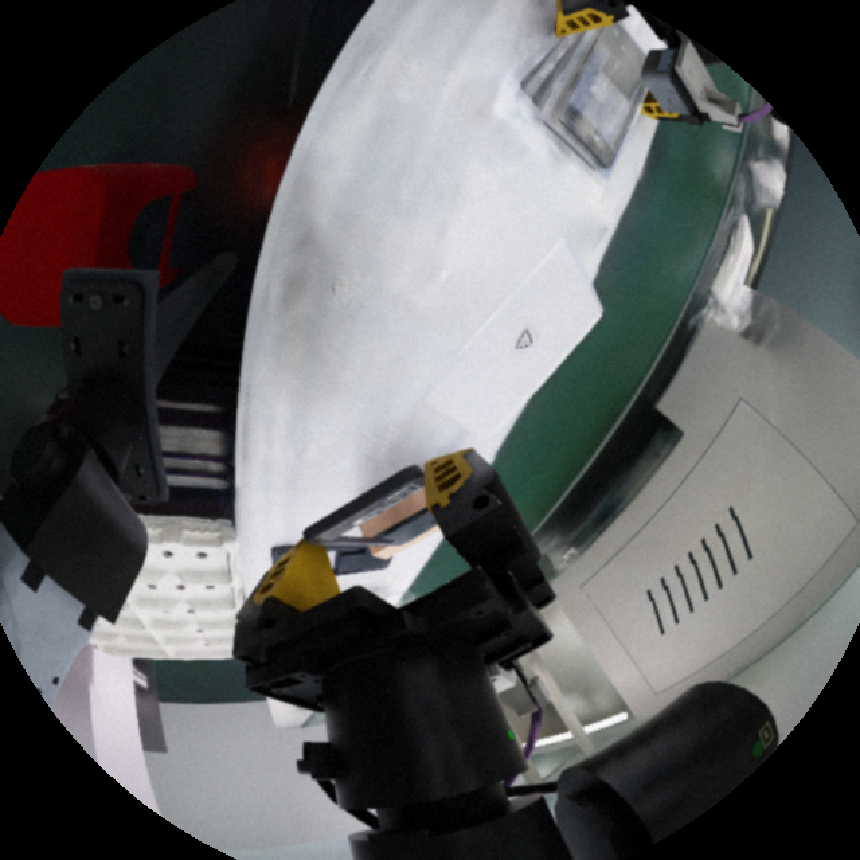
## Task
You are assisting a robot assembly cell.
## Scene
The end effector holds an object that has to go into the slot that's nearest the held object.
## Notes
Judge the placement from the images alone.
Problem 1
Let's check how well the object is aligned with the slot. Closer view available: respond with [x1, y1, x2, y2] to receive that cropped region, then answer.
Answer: [330, 390, 560, 620]
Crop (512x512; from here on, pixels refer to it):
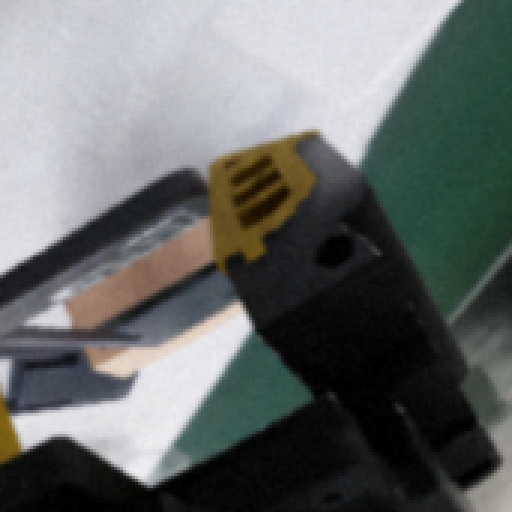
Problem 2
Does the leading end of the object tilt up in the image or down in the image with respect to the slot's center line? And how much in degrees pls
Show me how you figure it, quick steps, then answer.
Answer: Leading end at x=227, y=300
50 mm back along its center line: x=194, y=293
If it were straight, that would be at x=200, y=275
The difference has a component of 17.8 px down in the image
At about 2.65 px/mm, that's 17.8 / 2.65 = 6.7 mm
Its back end leans asin(6.7 / 50) = 8° that way, so its leading end points up in the image
Answer: 8 degrees up
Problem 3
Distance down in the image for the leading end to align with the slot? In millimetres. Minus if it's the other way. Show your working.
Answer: Leading end at x=227, y=300, slot at x=182, y=292
Gap along the axis ≈ 5.9 mm
Pushed straight in, it lands at x=229, y=302
Its miss has a component of 11.7 px down in the image
Scale that way ≈ 2.2 px/mm
Offset = 11.7 / 2.2 = 5.3 mm
Answer: -5.3
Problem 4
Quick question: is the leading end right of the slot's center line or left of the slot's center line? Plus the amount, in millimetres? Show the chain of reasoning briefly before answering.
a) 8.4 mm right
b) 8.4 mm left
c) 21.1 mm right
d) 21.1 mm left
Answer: Leading end at x=227, y=300, slot at x=182, y=292
Gap along the axis ≈ 5.9 mm
Pushed straight in, it lands at x=229, y=302
Its miss has a component of 46.8 px right
Scale that way ≈ 2.22 px/mm
Offset = 46.8 / 2.22 = 21.1 mm
Answer: c
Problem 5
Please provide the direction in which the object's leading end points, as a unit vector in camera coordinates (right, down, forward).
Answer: [0.25, 0.33, 0.91]
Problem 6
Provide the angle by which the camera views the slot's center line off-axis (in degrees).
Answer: 19
